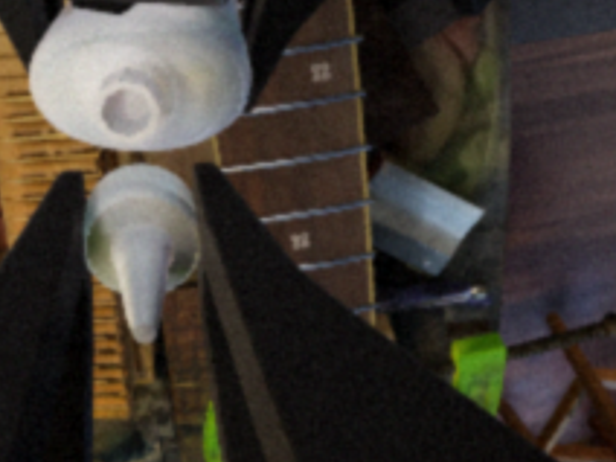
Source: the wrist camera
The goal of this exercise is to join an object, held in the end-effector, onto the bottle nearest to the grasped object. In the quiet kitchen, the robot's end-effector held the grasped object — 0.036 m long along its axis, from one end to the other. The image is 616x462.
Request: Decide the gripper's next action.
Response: Tilt the object's back end 3° to the left and 9° further from the camera, pivoting on its leading end. Shift the object 5.8 mm to the left and 3.1 mm nearer to the camera. Then push it straight on.
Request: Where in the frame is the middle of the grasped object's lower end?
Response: [141, 217]
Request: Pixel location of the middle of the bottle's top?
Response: [126, 112]
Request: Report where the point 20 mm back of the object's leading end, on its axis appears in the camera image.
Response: [142, 274]
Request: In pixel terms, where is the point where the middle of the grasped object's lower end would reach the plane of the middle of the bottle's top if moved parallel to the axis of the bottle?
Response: [154, 134]
